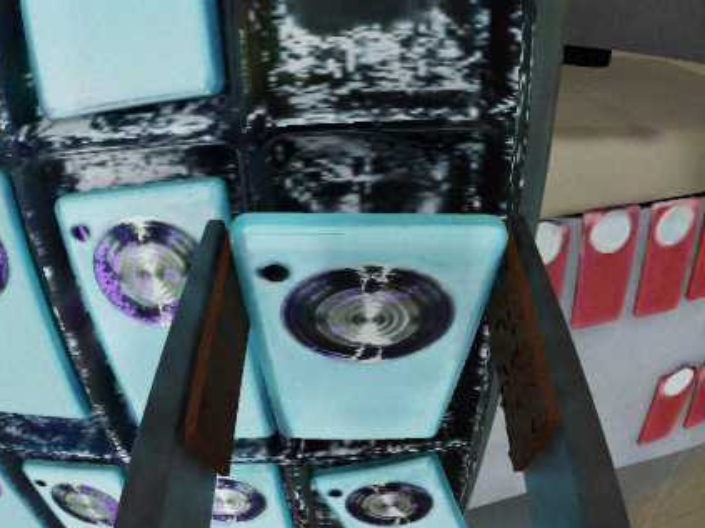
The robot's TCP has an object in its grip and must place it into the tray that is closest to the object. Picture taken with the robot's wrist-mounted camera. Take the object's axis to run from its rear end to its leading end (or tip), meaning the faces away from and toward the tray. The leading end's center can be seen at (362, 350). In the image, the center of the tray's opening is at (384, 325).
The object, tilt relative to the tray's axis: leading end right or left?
Right
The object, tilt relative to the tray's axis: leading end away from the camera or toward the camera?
Toward
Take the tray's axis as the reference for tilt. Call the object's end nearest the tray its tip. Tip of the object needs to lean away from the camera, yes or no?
Yes
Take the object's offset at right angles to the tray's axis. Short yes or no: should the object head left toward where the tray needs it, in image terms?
No
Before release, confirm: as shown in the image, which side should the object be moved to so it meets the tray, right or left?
Right
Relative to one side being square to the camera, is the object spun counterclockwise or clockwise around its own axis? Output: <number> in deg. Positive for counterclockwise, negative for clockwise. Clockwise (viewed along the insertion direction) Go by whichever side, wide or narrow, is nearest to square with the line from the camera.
-2
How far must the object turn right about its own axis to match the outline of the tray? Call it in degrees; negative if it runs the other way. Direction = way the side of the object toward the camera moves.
-1
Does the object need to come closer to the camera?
No.
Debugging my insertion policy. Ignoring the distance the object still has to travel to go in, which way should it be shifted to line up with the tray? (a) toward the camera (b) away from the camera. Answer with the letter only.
b
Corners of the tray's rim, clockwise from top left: (252, 136), (509, 126), (467, 441), (294, 456)
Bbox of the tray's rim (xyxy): [252, 126, 509, 456]
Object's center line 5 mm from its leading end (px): (363, 365)
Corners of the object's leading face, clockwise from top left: (230, 209), (507, 211), (435, 422), (281, 422)
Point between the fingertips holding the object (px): (366, 260)
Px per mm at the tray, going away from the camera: 2.5
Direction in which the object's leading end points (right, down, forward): [-0.01, -0.72, 0.70]
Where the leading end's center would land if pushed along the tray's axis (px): (356, 307)
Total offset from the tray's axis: 11.4 mm
